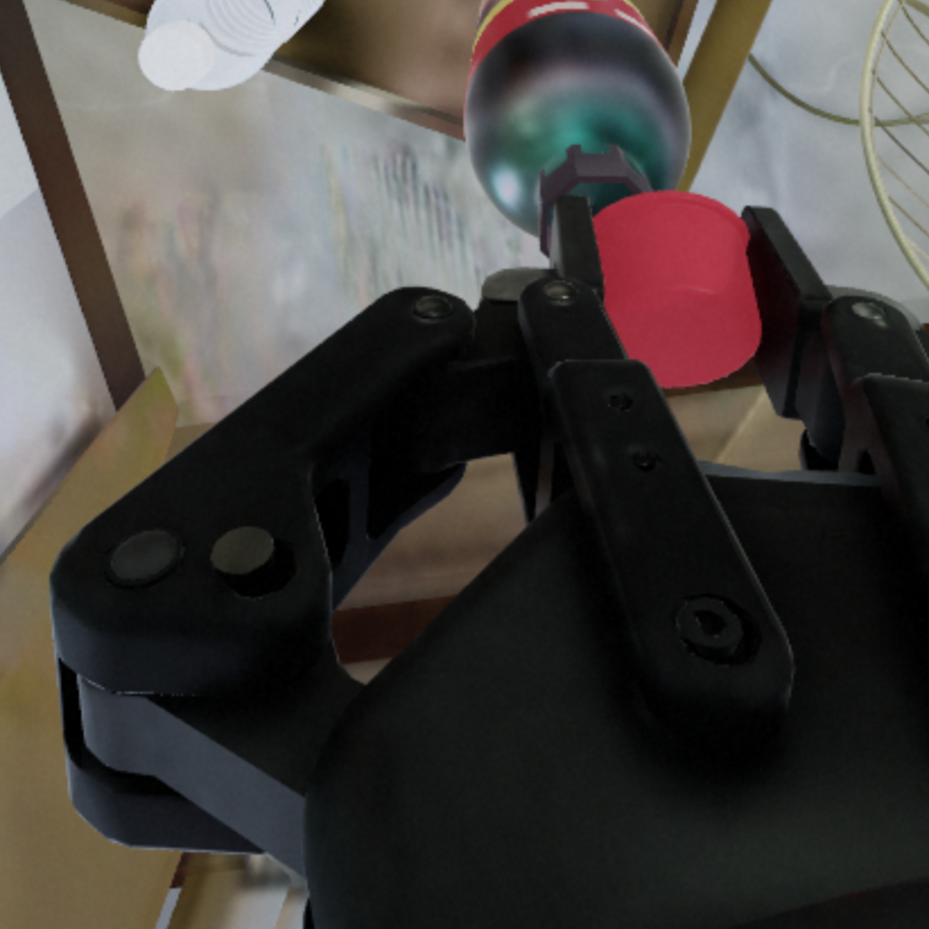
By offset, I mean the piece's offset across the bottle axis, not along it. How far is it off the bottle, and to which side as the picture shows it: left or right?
11 mm to the right
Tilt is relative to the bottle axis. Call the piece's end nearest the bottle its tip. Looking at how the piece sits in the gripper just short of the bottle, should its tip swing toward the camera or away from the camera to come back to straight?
Its tip should swing 20° away from the camera.
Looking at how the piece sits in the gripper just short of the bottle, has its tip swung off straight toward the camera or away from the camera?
Its tip has swung 20° toward the camera.
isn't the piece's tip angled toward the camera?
yes
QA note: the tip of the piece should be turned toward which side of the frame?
Left
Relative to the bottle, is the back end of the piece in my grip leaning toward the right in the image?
No
